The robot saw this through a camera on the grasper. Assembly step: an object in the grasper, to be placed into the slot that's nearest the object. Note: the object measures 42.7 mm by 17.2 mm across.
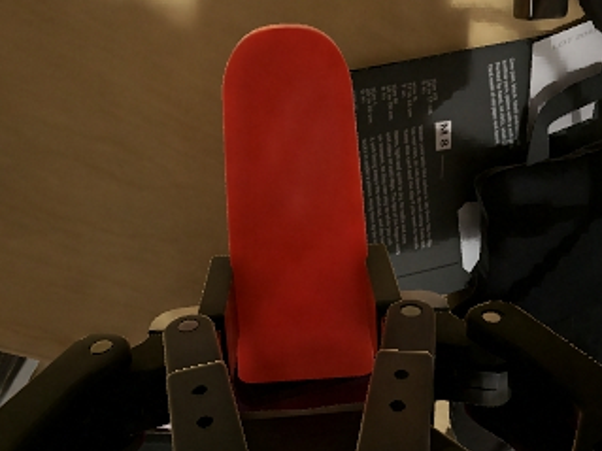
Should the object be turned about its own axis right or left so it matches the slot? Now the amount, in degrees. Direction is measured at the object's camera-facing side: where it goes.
Right, 18 degrees

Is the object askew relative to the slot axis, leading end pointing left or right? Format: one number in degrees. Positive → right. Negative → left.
0

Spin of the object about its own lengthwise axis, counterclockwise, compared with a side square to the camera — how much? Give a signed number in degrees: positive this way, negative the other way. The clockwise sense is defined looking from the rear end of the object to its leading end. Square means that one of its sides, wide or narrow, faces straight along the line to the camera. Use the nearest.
-2

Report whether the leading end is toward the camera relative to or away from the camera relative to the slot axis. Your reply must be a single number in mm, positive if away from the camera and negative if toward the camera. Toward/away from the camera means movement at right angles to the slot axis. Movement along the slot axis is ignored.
-3

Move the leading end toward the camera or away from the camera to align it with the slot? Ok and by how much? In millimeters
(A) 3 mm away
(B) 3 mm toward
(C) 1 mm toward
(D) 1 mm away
A

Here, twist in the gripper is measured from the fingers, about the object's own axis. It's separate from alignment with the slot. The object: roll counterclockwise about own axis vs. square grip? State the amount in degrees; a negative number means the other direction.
-1
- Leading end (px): (306,363)
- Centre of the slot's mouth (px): (307,369)
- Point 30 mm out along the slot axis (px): (302,288)
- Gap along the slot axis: 5 mm
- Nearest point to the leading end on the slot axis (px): (306,357)
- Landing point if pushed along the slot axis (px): (307,375)
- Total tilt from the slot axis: 1 degree
